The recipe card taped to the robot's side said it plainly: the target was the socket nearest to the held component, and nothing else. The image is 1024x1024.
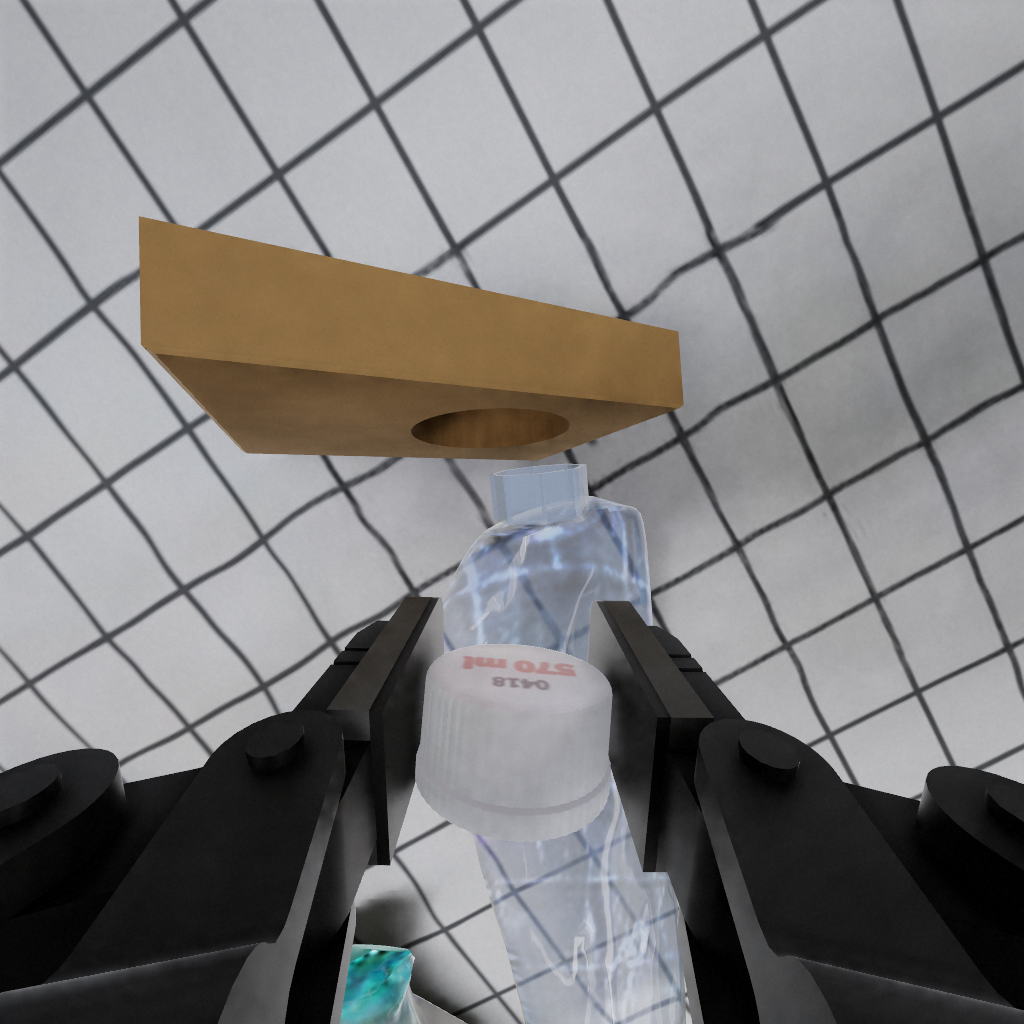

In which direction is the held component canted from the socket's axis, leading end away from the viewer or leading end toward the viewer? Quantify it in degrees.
Toward, 1 degree
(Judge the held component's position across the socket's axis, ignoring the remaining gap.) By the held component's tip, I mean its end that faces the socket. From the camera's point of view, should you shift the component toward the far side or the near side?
The far side
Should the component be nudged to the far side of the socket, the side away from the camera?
Yes
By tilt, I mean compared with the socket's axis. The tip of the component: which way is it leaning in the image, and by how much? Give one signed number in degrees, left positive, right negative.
-8°
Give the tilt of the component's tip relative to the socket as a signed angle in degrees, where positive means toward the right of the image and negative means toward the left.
+8°
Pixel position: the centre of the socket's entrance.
(491, 431)
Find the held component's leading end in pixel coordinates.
(519, 669)
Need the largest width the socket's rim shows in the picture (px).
159 px
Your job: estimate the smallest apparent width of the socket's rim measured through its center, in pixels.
39 px
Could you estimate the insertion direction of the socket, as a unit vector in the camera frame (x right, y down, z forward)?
[-0.05, -1.00, 0.04]
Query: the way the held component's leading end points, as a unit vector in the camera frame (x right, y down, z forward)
[0.08, -1.00, 0.03]
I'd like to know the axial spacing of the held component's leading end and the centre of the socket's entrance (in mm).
43.9 mm
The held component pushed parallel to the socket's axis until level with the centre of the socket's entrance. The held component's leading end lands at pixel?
(505, 414)
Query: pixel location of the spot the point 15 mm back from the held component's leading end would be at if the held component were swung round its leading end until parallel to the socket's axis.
(524, 759)
